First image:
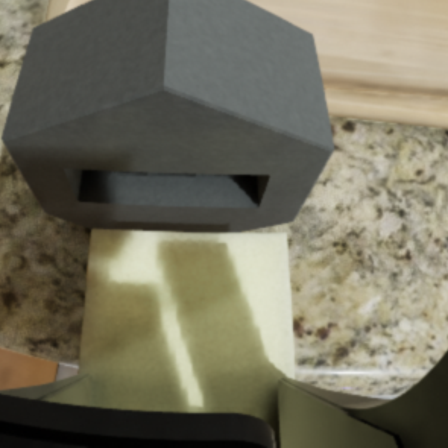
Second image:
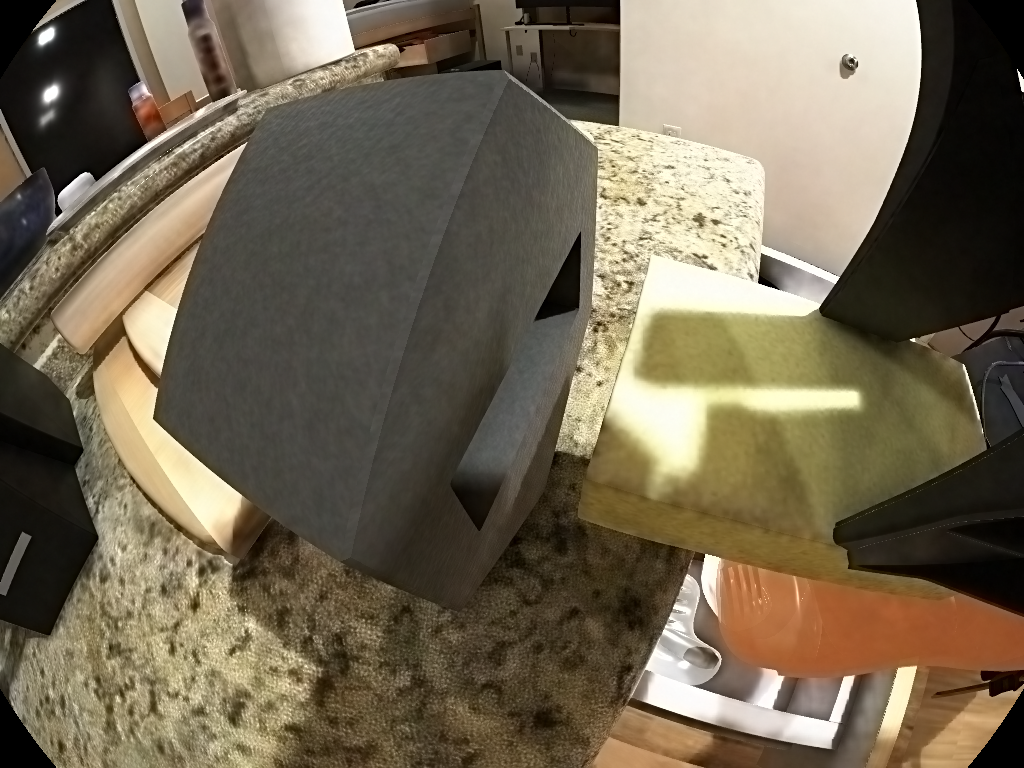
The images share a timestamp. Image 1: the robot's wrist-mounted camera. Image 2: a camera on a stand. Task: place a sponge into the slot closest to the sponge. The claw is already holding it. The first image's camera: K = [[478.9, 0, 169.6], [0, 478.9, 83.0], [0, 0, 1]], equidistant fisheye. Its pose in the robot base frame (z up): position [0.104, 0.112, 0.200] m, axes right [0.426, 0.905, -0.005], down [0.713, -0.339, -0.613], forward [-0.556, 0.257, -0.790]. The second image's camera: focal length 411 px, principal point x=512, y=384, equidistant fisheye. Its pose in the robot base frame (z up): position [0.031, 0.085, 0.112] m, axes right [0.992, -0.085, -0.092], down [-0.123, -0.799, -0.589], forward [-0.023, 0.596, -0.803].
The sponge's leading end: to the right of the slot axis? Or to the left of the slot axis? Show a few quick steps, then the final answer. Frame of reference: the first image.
Leading end at x=188, y=242, slot at x=167, y=190
Gap along the axis ≈ 18.2 mm
Pushed straight in, it lands at x=189, y=196
Its miss has a component of 23.0 px right
Scale that way ≈ 2.68 px/mm
Offset = 23.0 / 2.68 = 8.6 mm
So: right
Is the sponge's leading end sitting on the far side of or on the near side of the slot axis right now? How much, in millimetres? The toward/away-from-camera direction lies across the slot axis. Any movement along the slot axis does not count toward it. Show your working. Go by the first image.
The first image: leading end at x=188, y=242, slot at x=167, y=190
The second image: leading end at x=620, y=373, slot at x=535, y=368
Let g be the gap along the axis, d the offset away from the first image's camera, and s the offset to the right in the first image
s ≈ 8.6 mm
In the first image it looks 18.4 mm out along the axis: 0.91 g + 0.42 d - 0.01 s = 18.4
In the second image it looks -4.1 mm across the axis (down is positive): 0.59 d - 0.81 s = -4.1
Solving: g = 18.1 mm, d = 4.9 mm
So: far side, 4.9 mm
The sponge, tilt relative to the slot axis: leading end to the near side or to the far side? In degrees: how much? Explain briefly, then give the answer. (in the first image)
If it were straight, the sponge would be seen about 71° from end-on
It's seen about 72° from end-on
Its tail end leans 72 - 71 = 1° to the far side, so its leading end points to the near side
So: near side, 1°
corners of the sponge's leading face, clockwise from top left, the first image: x=91, y=226, x=287, y=231, x=274, y=251, x=100, y=248
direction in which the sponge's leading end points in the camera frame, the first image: [0.04, -0.79, 0.61]
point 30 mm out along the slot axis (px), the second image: x=665, y=403
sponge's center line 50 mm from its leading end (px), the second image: x=808, y=427
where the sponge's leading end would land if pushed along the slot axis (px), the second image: x=548, y=354
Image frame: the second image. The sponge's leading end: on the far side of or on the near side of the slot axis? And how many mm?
far side, 9.0 mm
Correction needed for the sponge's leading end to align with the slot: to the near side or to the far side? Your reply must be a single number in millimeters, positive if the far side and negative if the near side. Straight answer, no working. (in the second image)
-9.0
